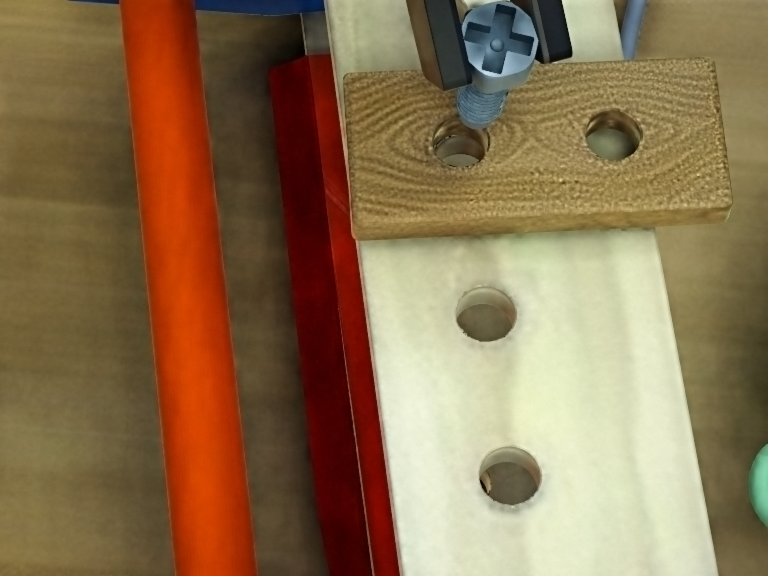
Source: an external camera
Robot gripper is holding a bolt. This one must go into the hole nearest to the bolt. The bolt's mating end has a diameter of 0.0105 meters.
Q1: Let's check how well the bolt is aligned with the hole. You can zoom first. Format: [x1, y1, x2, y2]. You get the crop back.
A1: [380, 0, 570, 190]
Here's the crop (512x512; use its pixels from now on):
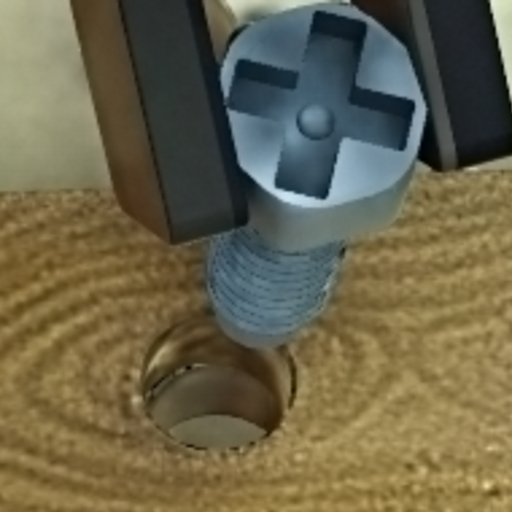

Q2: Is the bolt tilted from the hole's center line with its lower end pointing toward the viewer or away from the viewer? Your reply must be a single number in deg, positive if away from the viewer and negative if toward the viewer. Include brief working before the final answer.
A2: If it were straight, the bolt would be seen about 28° from end-on
It's seen about 19° from end-on
Its top leans 28 - 19 = 9° toward the viewer, so its lower end points away from the viewer
So: 9

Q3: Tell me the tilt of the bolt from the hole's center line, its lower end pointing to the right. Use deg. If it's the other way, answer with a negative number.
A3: -3

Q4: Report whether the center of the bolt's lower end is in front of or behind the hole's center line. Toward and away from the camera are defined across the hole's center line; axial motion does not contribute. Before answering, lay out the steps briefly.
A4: Lower end at [260, 305], hole at [216, 379]
Gap along the axis ≈ 4.6 mm
Pushed straight in, it lands at [257, 330]
Its miss has a component of 53.2 px away from the viewer
Scale that way ≈ 10.14 px/mm
Offset = 53.2 / 10.14 = 5.2 mm
So: behind

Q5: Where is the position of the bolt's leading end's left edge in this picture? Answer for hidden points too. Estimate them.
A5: [212, 299]

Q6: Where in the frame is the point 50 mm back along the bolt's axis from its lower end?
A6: [318, 113]

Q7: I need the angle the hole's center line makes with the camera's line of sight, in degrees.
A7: 27 degrees

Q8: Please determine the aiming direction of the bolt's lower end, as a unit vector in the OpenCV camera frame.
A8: [-0.06, 0.24, 0.97]
